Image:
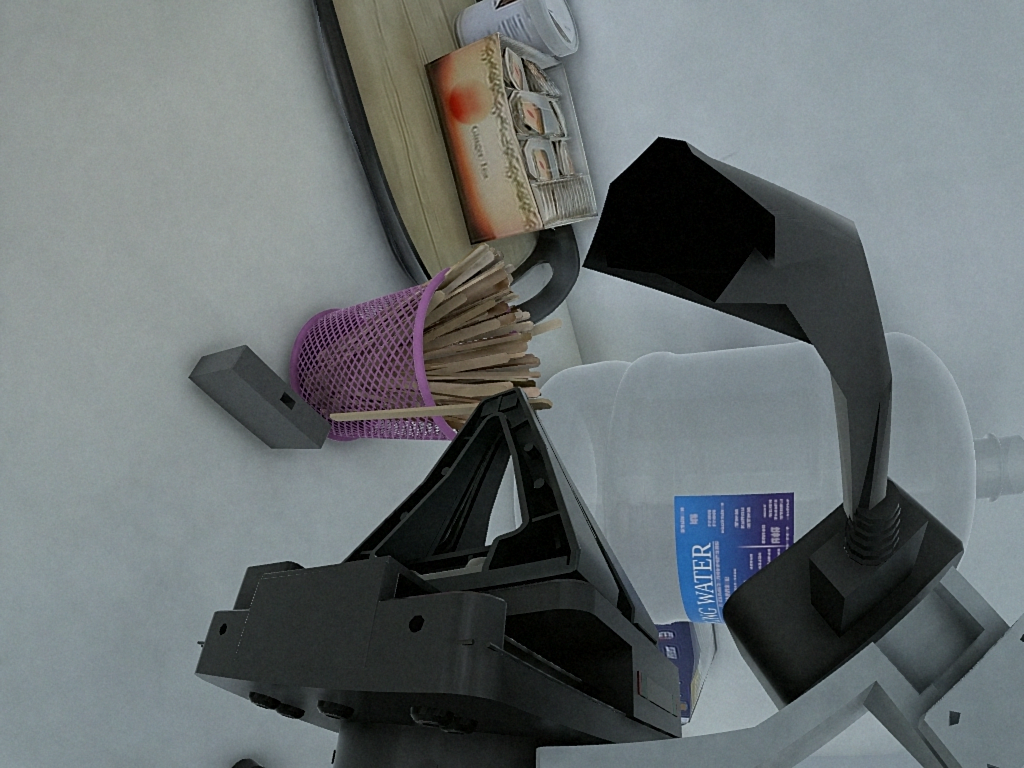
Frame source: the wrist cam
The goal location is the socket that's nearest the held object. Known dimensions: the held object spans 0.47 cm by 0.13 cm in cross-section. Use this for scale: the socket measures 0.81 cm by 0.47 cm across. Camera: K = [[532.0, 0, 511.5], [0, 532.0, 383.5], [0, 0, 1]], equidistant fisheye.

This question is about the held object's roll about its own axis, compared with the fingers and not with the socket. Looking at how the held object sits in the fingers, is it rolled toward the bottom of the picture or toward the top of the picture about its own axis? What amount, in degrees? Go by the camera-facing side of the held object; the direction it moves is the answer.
Can't tell exactly from this view: somewhere between 2 degrees up and 27 degrees down. I'd look again from closer, or from another side.
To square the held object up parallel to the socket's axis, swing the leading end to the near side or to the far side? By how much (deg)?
near side, 6 degrees
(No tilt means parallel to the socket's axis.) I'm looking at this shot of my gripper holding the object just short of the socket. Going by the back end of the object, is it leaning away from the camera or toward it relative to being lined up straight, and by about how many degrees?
Toward the camera, 6°
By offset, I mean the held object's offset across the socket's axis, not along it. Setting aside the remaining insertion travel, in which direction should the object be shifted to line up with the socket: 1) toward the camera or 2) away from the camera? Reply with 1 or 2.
1
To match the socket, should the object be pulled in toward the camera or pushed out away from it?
Pulled in
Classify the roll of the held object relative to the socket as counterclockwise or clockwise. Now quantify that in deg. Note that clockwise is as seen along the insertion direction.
Unclear from this view: probably between 5 degrees clockwise and 24 degrees counterclockwise. A closer look or another angle would help.
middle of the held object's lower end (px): [332, 417]
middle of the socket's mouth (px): [288, 400]
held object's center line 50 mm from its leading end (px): [411, 412]
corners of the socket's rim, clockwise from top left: [284, 391], [296, 402], [291, 410], [279, 399]
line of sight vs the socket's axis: 36 degrees
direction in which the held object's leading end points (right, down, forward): [-0.81, 0.08, 0.58]
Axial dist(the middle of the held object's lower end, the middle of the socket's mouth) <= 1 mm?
no
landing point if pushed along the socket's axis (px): [299, 419]
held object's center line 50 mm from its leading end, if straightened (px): [420, 412]
